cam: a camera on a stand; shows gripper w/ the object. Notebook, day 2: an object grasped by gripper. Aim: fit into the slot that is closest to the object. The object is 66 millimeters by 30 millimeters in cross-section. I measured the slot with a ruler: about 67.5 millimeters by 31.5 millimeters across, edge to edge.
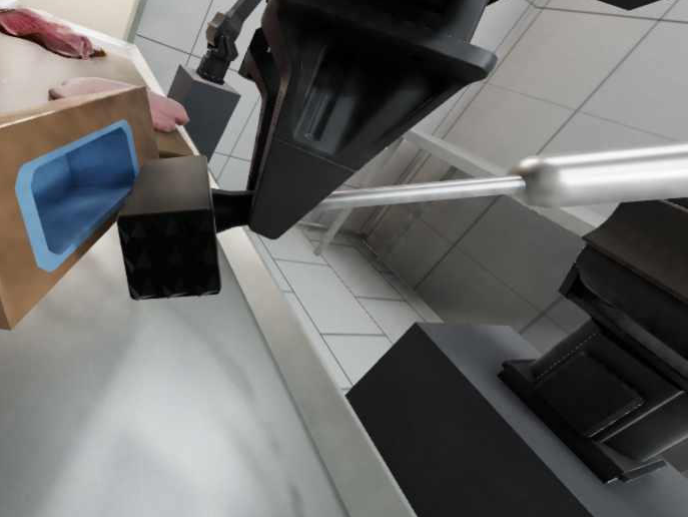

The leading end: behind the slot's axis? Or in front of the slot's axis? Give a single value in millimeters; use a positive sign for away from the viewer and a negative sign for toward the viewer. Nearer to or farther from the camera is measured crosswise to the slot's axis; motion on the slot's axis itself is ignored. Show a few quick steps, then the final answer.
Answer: Leading end at x=137, y=217, slot at x=95, y=179
Gap along the axis ≈ 16.8 mm
Pushed straight in, it lands at x=101, y=217
Its miss has a component of 5.9 px away from the viewer
Scale that way ≈ 1.36 px/mm
Offset = 5.9 / 1.36 = 4.3 mm
Final answer: 4.3

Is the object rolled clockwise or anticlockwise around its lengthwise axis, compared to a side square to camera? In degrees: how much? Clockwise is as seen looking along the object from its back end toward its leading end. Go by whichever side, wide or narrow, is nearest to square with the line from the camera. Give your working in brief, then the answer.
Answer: Across its leading end, its midline runs from x=132, y=182 to x=143, y=250
Square to the camera, that would run from x=135, y=180 to x=140, y=256
So it's rolled about 26° anticlockwise
Final answer: anticlockwise, 26°

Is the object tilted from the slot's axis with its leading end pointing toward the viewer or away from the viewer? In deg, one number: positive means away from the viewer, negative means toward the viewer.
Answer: -15

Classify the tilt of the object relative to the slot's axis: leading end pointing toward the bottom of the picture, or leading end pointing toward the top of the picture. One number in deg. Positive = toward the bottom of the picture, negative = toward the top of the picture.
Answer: 3
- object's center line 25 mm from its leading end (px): x=200, y=211
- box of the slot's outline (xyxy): [26, 124, 136, 263]
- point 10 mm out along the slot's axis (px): x=117, y=178
